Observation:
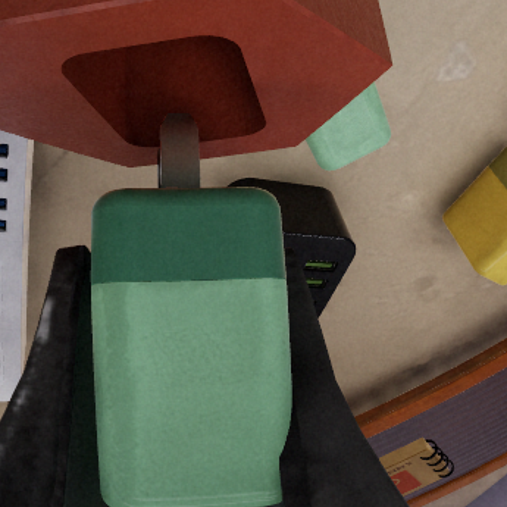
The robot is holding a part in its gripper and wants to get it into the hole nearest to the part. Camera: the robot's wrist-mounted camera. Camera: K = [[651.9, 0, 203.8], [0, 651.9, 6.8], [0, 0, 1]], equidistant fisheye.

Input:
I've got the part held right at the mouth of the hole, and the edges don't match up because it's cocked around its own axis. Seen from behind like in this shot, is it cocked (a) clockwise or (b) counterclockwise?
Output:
a

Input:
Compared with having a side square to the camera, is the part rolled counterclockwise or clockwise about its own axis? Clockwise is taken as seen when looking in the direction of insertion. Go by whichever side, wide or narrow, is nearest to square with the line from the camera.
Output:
clockwise

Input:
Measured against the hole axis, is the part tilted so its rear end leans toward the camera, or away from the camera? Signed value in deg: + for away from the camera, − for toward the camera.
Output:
1

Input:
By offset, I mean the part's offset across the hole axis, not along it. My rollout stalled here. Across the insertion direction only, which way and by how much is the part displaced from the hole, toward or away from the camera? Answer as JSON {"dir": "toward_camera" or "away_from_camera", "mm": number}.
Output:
{"dir": "away_from_camera", "mm": 5}

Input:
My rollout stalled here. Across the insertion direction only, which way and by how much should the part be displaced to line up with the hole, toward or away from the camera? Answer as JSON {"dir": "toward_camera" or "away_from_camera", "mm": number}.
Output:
{"dir": "toward_camera", "mm": 5}

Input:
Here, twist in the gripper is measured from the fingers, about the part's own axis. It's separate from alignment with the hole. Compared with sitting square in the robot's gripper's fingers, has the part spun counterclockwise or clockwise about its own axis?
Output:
clockwise

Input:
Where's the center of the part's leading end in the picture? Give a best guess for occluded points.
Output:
(176, 127)

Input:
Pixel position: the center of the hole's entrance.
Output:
(174, 101)

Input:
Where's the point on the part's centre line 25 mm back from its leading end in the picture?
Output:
(180, 268)

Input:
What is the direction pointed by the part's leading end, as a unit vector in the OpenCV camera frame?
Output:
[-0.05, -0.86, 0.52]

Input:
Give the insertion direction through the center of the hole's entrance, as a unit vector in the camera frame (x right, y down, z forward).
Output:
[-0.06, -0.85, 0.53]

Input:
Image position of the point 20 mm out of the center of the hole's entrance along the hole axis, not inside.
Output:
(179, 215)

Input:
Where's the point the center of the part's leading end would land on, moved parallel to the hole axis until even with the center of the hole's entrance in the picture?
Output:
(175, 112)
